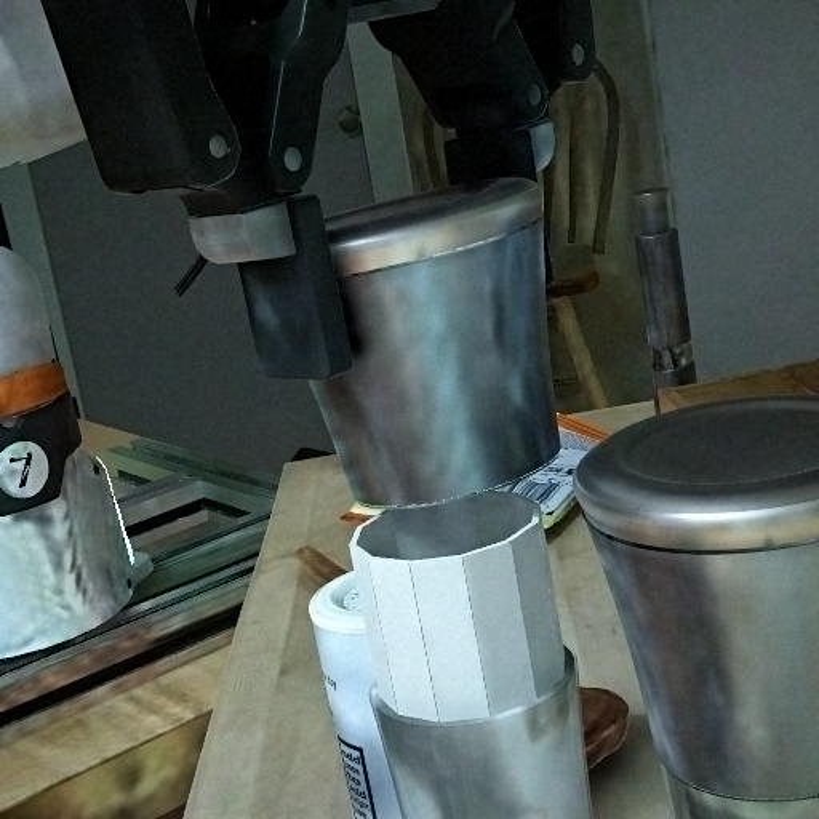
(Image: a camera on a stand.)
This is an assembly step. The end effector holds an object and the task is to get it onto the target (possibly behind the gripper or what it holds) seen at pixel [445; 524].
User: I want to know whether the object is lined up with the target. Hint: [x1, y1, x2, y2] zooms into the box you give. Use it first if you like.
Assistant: [230, 170, 740, 680]
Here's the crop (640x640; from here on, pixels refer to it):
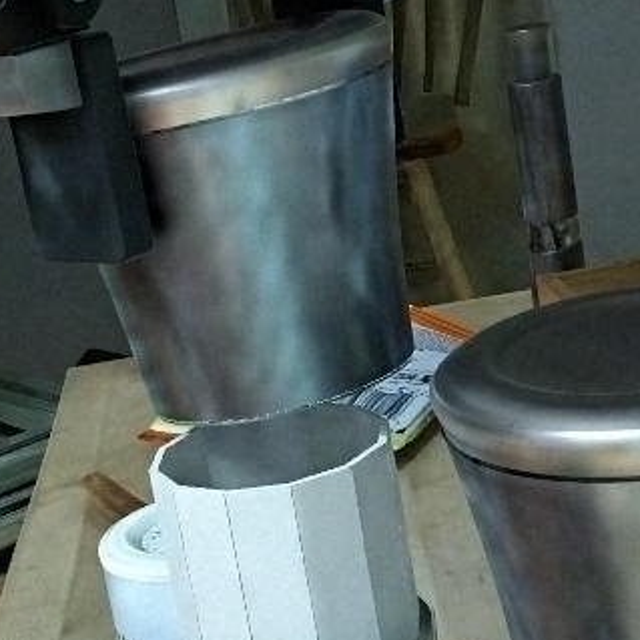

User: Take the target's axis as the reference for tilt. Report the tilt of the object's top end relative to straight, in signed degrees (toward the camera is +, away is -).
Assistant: -3°

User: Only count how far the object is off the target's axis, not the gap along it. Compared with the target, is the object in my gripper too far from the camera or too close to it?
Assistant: It's too far from the camera.

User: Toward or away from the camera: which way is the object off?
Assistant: Away from the camera

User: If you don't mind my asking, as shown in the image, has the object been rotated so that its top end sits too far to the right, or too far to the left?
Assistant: Its top end sits 3° too far to the left.

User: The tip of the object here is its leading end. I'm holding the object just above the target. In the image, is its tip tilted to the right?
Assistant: Yes
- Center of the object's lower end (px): [283, 379]
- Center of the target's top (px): [269, 445]
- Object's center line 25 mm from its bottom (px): [251, 246]
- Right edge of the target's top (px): [389, 423]
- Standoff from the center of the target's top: 8 mm
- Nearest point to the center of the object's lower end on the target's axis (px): [262, 404]
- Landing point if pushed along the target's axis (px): [290, 418]
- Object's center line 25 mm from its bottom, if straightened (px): [260, 246]
